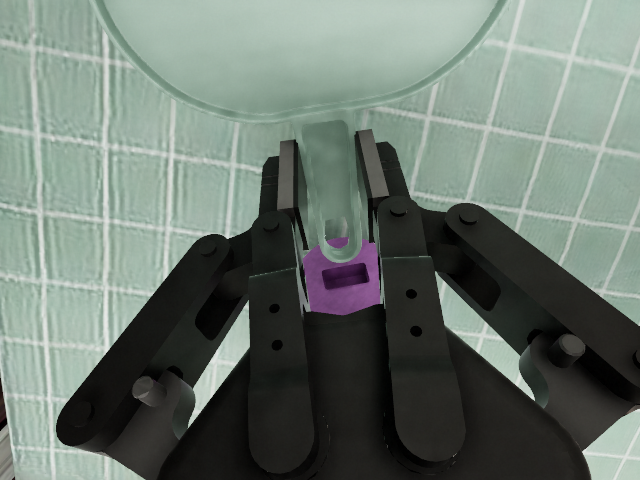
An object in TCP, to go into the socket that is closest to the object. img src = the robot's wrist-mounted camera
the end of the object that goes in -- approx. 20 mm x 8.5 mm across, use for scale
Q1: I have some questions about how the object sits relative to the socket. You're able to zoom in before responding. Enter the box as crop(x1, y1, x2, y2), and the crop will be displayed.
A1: crop(190, 90, 410, 310)
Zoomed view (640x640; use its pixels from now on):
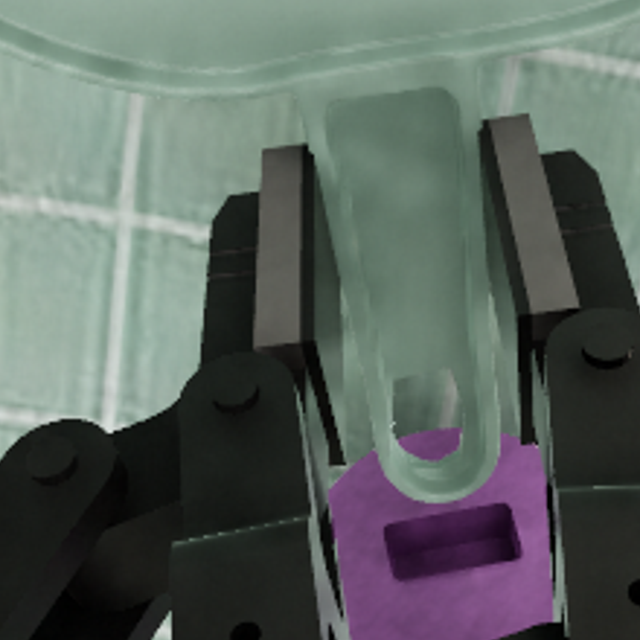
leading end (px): [443, 487]
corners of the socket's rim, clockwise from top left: [382, 524], [509, 500], [524, 558], [391, 583]
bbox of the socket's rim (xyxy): [382, 500, 524, 583]
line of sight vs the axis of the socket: 33.6°
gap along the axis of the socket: 16.7 mm
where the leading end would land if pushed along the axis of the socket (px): [450, 541]
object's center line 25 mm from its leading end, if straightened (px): [430, 393]

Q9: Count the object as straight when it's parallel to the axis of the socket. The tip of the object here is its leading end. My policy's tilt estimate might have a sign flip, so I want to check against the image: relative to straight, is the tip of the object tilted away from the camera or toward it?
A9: The tip is tilted toward the camera.

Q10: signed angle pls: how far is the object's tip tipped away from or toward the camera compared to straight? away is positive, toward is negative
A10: -4.2°

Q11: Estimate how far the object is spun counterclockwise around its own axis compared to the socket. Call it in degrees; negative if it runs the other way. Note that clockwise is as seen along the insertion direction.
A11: -4.7

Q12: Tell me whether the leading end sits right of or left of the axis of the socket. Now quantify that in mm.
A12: left, 0.2 mm
